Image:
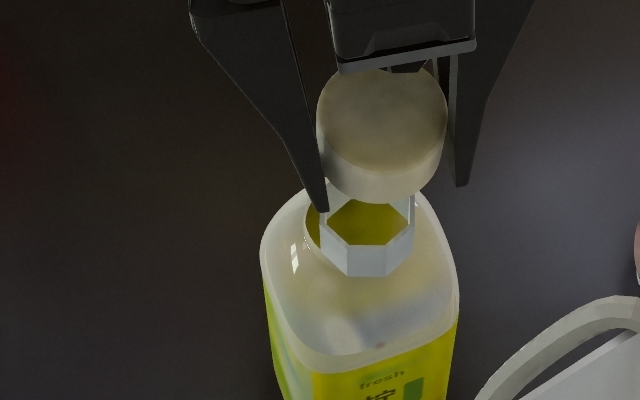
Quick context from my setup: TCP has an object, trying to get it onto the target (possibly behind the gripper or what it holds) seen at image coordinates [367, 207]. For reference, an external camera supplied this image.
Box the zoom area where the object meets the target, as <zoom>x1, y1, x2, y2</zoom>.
<zoom>270, 50, 540, 320</zoom>
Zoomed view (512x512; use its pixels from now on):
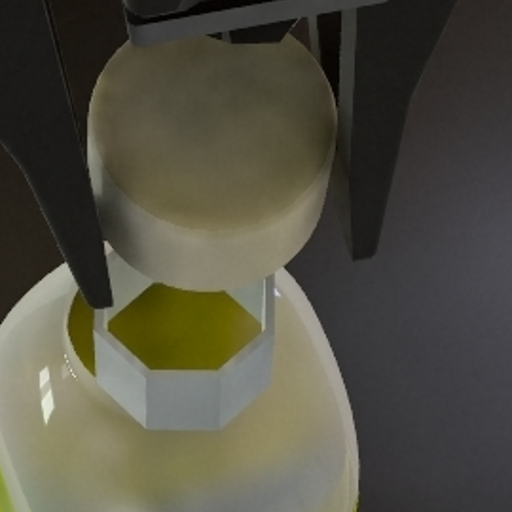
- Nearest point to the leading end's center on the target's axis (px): (183, 215)

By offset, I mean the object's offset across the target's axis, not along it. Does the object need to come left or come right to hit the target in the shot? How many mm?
Left, 3.2 mm
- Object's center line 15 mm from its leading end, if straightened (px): (207, 123)
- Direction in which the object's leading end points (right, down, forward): [0.00, 0.36, 0.93]
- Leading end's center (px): (206, 179)
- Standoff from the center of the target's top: 24.4 mm

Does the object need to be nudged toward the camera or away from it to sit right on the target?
Toward it

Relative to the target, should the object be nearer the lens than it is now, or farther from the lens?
Nearer
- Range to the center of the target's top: 41.3 cm
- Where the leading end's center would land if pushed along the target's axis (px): (205, 262)

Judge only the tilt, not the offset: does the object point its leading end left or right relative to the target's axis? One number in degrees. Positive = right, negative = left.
-2

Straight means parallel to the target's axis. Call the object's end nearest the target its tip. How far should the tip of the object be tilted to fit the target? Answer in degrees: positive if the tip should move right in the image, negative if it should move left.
+2°

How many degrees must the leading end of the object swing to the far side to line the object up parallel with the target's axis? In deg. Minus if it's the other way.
-7

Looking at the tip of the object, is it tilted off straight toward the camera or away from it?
Away
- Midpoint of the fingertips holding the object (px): (227, 262)
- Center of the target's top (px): (183, 298)
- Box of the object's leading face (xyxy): [87, 70, 325, 291]
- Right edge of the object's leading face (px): (328, 181)
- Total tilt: 7°
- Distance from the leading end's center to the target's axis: 6.8 mm
